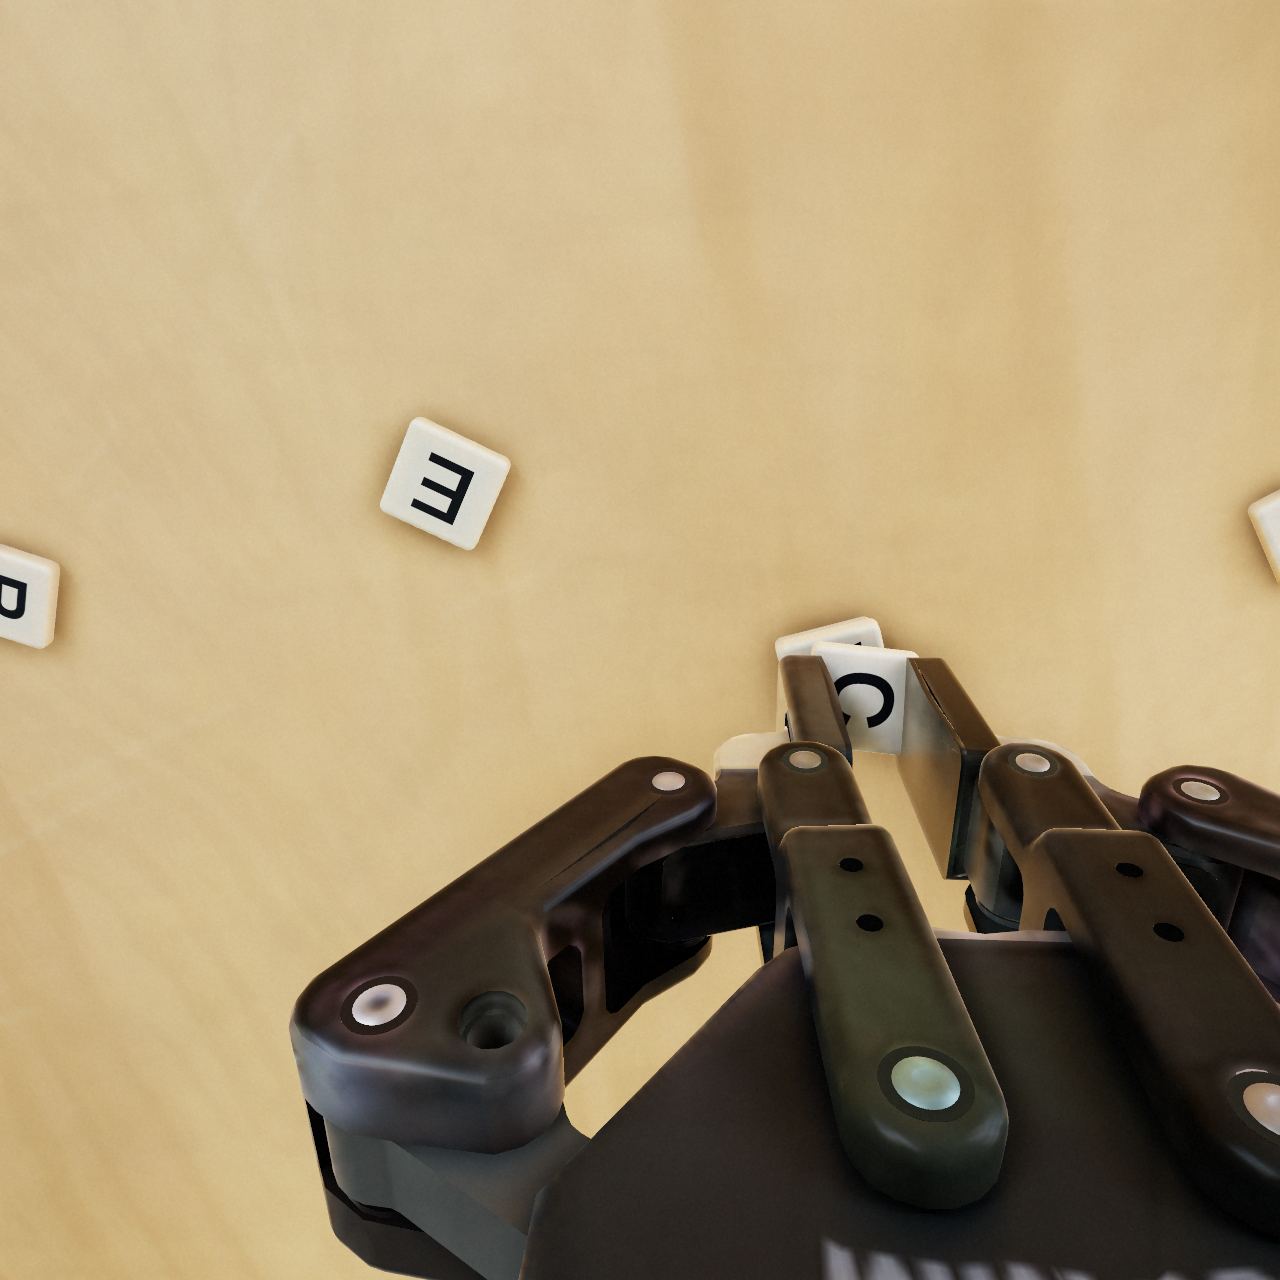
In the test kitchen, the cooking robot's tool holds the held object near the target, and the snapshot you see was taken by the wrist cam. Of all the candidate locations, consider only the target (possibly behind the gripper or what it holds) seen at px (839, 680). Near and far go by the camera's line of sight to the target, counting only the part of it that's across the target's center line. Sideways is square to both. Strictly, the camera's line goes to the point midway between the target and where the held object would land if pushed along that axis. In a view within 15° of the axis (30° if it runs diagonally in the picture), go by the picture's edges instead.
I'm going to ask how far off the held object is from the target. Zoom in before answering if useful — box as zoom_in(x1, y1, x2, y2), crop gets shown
zoom_in(710, 560, 970, 820)
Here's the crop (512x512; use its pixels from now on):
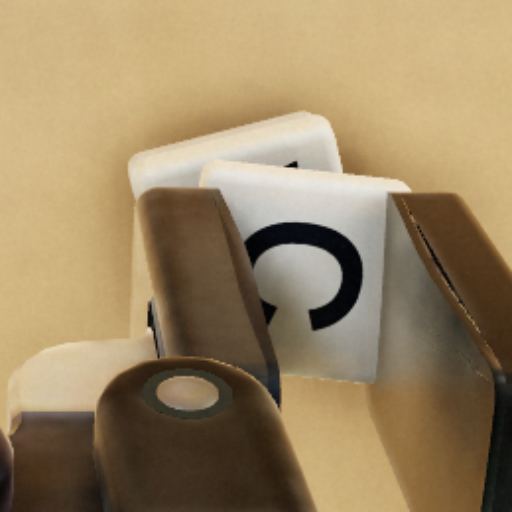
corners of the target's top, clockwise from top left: (134, 175), (334, 125), (372, 297), (180, 342)
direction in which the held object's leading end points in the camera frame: [0.05, -0.26, 0.96]

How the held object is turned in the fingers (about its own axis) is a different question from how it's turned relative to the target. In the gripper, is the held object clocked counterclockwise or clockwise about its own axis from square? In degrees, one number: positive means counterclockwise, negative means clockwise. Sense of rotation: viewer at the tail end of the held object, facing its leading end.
-6.1
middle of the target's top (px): (254, 236)
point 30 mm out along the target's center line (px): (308, 407)

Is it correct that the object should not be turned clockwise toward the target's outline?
Yes

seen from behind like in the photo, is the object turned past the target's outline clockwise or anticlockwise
clockwise
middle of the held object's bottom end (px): (288, 265)

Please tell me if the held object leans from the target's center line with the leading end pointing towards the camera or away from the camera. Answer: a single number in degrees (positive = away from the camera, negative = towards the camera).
+9.2

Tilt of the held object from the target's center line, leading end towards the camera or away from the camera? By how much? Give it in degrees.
away, 9.2°
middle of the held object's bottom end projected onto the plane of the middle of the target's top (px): (276, 227)
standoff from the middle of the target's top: 0.76 cm
